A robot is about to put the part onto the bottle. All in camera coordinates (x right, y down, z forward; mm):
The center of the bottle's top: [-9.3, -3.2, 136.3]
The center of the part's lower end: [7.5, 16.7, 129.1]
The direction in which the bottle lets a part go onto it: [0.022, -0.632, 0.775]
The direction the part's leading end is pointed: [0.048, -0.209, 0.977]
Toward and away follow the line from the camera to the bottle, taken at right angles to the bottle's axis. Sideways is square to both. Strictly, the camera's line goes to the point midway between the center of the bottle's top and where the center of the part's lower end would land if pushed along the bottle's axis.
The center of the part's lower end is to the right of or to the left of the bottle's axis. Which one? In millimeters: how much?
17.6 mm right
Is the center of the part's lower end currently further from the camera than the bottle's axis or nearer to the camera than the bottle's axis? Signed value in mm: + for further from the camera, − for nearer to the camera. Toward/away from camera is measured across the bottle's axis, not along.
10.3
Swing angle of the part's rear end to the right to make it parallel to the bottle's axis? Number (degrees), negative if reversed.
3
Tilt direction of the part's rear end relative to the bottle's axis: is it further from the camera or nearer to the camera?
Nearer
